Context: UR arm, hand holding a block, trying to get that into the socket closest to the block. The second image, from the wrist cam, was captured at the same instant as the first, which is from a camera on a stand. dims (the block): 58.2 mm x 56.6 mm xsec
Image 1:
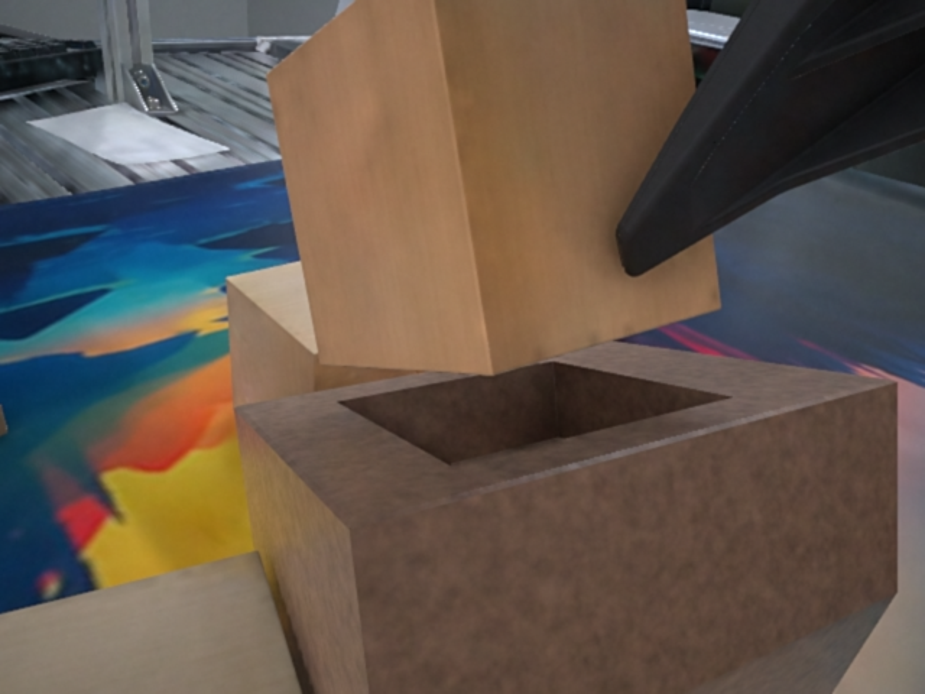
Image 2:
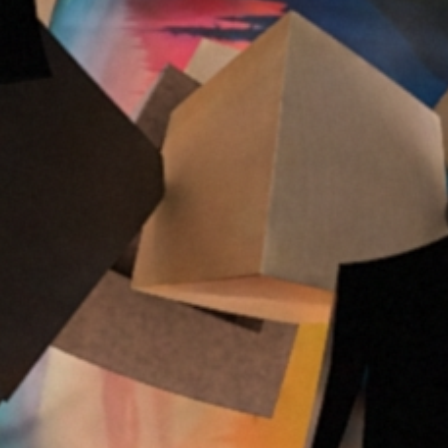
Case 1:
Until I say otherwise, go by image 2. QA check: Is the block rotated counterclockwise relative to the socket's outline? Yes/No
Yes
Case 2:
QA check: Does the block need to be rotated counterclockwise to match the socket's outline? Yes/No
No
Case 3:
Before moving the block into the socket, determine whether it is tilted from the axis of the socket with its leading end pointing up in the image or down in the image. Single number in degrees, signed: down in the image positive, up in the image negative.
0.1
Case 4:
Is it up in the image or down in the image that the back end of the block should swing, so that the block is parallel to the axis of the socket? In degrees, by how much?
0.1° down
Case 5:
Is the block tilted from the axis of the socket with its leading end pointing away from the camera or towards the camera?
towards
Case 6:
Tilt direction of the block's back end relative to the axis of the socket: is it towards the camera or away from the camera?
away
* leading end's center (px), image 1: x=510, y=338
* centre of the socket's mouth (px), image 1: x=515, y=399
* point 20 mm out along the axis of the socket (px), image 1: x=507, y=300
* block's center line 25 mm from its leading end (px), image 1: x=491, y=213
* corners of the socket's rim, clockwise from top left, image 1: x=335, y=401, x=553, y=361, x=734, y=397, x=451, y=466
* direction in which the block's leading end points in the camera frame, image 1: [0.16, 0.98, 0.12]
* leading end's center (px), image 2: x=233, y=222
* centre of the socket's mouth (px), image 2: x=215, y=227
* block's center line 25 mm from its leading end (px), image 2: x=282, y=206
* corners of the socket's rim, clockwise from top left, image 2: x=173, y=117, x=300, y=194, x=259, y=334, x=104, y=267
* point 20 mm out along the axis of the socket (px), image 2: x=244, y=218
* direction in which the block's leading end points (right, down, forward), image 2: [-0.60, 0.34, 0.72]
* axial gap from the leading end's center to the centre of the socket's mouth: 12 mm
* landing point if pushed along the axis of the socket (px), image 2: x=215, y=228
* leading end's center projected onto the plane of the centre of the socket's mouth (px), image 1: x=515, y=399
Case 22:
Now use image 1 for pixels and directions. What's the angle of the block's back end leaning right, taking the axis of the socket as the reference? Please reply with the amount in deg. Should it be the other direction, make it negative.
-4.0
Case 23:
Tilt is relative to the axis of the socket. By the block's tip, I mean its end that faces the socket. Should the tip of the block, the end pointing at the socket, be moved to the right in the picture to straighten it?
No
